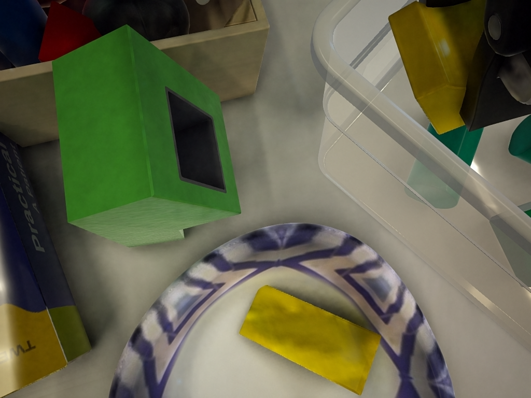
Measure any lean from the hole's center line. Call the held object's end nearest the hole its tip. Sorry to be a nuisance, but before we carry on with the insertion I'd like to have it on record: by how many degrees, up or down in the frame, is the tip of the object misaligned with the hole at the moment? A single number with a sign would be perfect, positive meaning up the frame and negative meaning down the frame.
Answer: -7°
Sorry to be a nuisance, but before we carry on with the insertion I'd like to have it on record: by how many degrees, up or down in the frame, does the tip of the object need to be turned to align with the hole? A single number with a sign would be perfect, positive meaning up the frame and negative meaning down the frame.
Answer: +7°
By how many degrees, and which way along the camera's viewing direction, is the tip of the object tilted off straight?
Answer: 10° away from the camera
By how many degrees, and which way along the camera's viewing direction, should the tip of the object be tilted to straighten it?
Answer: 10° toward the camera
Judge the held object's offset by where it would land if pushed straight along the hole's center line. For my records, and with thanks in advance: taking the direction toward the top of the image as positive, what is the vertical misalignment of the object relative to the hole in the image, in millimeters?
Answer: -2.7 mm
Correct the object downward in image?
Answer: No
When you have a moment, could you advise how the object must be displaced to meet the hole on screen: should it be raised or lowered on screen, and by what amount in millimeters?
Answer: Raised, 2.7 mm
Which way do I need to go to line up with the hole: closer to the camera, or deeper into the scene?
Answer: Closer to the camera.
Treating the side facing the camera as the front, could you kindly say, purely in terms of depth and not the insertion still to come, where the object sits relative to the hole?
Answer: Behind it
